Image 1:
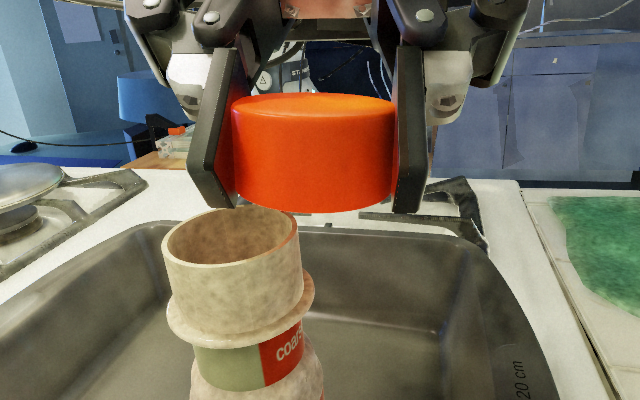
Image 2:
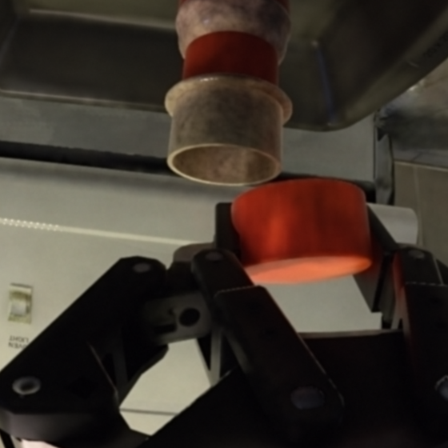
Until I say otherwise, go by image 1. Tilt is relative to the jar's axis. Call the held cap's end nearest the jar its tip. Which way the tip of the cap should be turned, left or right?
It should be turned to the right.
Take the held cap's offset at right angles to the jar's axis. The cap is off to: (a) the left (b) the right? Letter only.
b
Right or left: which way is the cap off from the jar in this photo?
It's off to the right.
